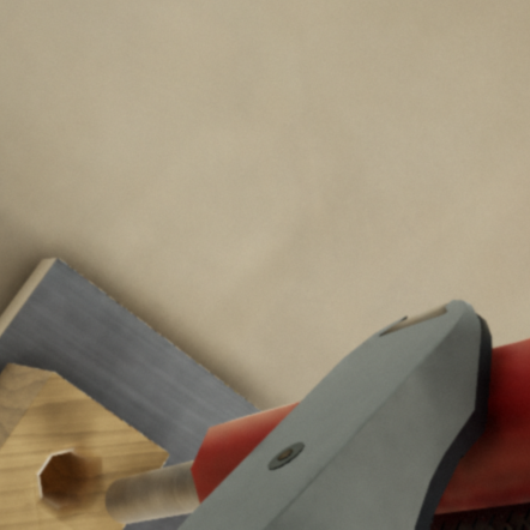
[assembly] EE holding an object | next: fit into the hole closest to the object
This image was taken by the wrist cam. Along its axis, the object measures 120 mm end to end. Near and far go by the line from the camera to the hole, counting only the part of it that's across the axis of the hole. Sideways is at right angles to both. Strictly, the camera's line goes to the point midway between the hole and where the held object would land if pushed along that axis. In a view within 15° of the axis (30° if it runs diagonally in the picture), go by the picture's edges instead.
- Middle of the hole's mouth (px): [69, 480]
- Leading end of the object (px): [123, 500]
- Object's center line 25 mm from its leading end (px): [191, 486]
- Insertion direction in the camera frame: [-0.49, 0.09, 0.87]
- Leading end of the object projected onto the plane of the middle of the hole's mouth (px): [109, 493]
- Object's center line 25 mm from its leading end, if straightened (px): [175, 524]

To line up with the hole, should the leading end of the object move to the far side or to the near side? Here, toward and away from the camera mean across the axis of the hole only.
Near side

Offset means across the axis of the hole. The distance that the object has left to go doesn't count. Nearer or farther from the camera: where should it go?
nearer

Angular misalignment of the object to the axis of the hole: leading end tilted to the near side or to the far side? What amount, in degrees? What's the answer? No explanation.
0.8° to the near side

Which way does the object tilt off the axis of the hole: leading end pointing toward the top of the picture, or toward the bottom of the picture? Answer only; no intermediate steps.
Down

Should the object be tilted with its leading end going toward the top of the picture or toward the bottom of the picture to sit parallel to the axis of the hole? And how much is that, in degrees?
15.6° up
